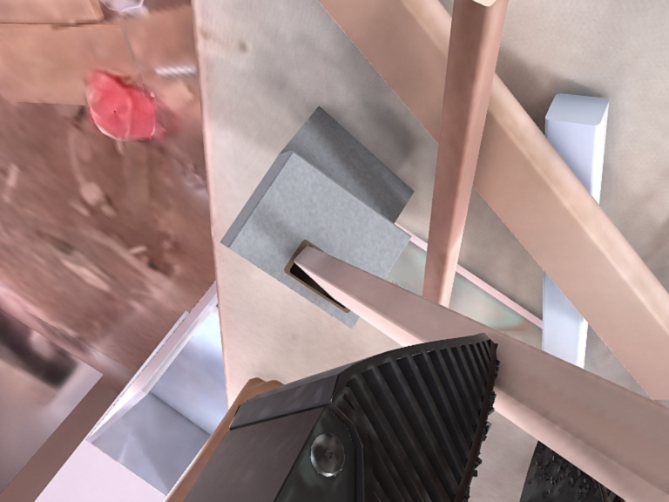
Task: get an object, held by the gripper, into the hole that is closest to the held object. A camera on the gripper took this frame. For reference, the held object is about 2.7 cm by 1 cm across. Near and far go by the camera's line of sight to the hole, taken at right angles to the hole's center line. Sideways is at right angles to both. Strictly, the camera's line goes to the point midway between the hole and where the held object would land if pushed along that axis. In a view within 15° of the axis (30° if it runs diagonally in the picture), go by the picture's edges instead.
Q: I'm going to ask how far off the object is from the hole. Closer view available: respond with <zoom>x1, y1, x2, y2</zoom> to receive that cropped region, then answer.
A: <zoom>230, 160, 430, 360</zoom>
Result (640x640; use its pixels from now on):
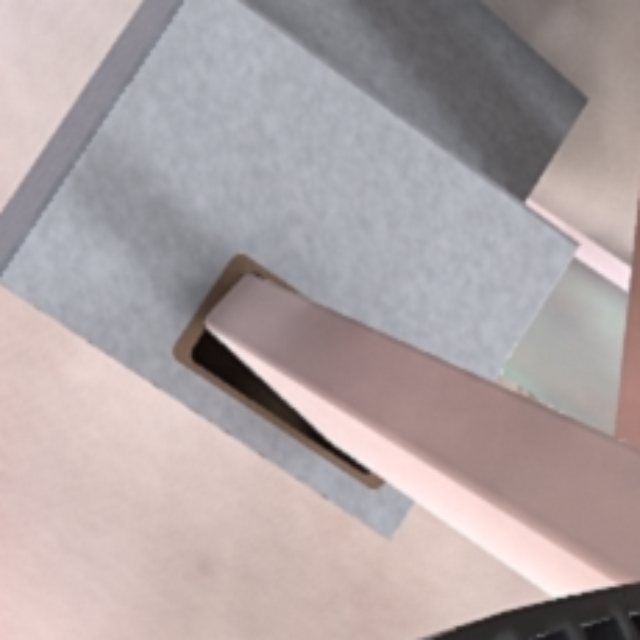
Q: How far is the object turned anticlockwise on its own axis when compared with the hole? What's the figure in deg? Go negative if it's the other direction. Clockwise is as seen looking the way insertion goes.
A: -9
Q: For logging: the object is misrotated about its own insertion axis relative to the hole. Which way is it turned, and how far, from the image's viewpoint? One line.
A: clockwise 9 degrees
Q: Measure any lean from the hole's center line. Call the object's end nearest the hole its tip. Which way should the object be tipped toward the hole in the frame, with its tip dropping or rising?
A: dropping
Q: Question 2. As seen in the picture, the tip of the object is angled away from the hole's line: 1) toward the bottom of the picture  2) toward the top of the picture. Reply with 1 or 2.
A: 2
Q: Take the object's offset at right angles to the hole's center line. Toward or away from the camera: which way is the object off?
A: Toward the camera
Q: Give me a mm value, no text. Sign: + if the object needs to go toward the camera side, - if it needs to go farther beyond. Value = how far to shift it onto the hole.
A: -3
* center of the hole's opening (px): [308, 373]
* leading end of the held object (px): [293, 359]
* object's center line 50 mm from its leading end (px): [389, 415]
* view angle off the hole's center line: 16°
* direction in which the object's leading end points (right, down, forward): [-0.25, -0.10, 0.96]
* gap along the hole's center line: 1 mm
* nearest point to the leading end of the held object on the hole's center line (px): [310, 374]
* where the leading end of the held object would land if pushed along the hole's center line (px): [290, 358]
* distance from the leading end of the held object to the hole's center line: 3 mm
